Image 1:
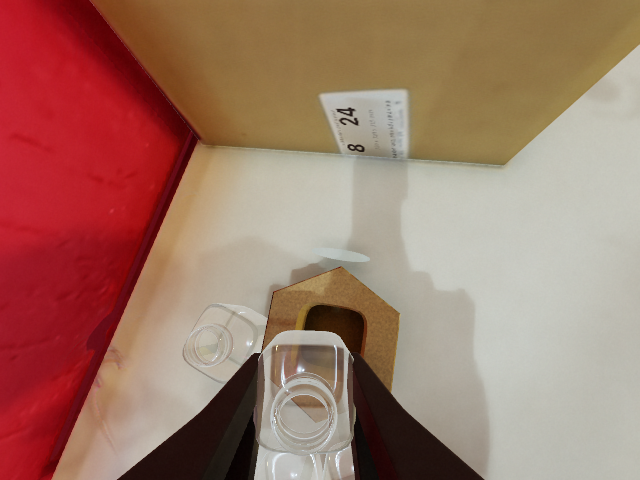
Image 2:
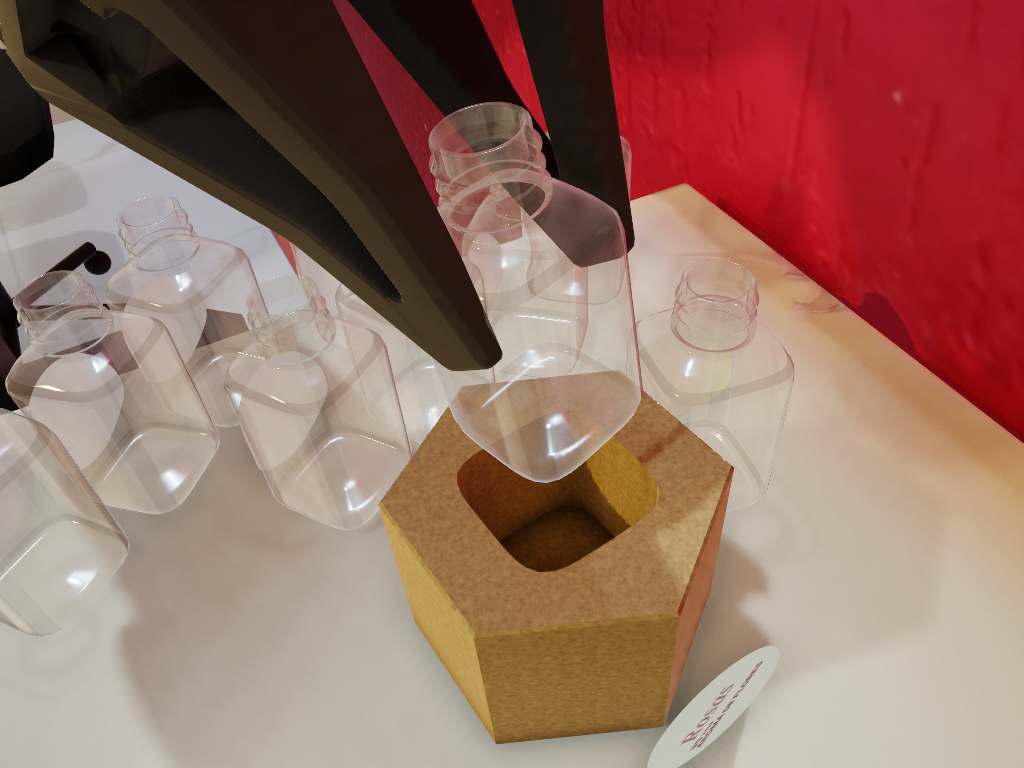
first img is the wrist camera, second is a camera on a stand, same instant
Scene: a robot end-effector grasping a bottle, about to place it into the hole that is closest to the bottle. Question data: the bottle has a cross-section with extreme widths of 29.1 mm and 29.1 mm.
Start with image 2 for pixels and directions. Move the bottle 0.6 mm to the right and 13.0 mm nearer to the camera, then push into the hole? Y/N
No. Tilt the bottle's rear end 7 deg to the right, pivoting on its leading end. Turn it 8 deg clockwise, as seen from its rear end. Then make that move, and push it straight in.
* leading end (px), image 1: (307, 366)
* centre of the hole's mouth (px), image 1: (329, 340)
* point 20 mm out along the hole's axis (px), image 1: (326, 344)
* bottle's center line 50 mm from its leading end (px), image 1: (304, 408)
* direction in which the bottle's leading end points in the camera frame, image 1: [-0.02, 0.16, 0.99]
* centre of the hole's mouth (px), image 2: (556, 483)
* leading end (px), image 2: (549, 413)
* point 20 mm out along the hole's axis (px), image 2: (552, 407)
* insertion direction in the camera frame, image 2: [0.07, 0.71, 0.70]
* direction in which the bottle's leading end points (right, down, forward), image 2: [0.19, 0.68, 0.71]
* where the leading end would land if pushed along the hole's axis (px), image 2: (550, 430)
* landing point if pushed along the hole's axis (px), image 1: (308, 365)
